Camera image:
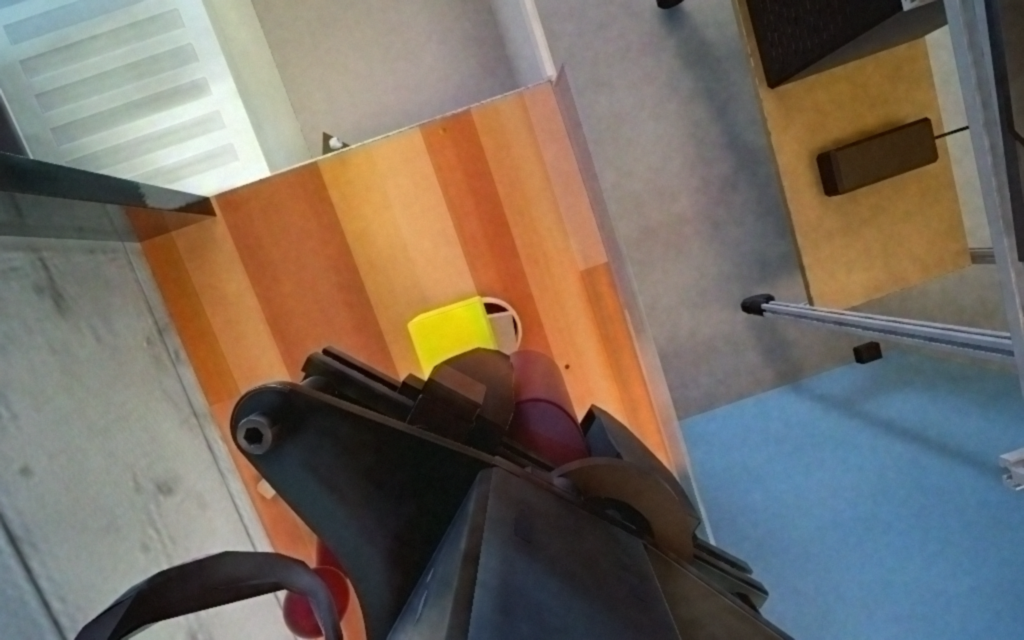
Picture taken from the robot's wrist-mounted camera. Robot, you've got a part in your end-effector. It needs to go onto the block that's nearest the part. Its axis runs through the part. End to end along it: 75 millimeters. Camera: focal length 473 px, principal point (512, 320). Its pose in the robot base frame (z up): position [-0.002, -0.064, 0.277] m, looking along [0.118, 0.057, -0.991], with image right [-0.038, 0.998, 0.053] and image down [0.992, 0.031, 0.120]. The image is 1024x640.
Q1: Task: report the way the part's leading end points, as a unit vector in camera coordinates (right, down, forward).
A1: [0.02, -0.13, 0.99]
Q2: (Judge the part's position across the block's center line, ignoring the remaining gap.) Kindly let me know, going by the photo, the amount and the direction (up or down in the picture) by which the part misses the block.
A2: Up, 1.5 mm
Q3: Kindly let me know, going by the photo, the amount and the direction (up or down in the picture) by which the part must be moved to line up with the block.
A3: Down, 1.5 mm
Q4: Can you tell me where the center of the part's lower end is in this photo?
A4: (527, 383)
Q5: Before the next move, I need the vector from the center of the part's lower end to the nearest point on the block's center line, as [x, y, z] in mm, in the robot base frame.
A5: [2.3, -22.4, 0.0]
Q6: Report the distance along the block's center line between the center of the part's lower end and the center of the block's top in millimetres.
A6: 2.9 mm
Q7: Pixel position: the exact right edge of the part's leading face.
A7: (563, 384)
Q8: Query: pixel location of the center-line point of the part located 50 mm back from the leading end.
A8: (529, 433)
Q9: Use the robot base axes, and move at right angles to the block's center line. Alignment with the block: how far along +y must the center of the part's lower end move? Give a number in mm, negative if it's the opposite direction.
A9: -22.4
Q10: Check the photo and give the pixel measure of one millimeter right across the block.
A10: 2.6
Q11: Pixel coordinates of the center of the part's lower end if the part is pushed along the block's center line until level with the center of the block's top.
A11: (526, 381)
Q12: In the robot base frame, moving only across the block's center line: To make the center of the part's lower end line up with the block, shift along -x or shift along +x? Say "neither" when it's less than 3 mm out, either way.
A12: neither
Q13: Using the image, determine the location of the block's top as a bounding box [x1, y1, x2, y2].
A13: [405, 300, 527, 469]
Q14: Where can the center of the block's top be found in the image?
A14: (467, 386)
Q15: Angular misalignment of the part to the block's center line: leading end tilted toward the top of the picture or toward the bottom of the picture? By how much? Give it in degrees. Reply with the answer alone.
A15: Up, 1°
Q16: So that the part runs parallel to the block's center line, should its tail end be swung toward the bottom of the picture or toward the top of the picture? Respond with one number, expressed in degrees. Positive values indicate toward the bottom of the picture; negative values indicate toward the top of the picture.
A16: -1
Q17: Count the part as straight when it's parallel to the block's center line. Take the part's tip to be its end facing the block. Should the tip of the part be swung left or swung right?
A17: It should be swung left.
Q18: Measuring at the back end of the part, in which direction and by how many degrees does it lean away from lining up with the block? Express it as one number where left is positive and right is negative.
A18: +4°
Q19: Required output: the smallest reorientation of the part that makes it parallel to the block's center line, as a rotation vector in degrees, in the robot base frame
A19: [-4, -1, 0]
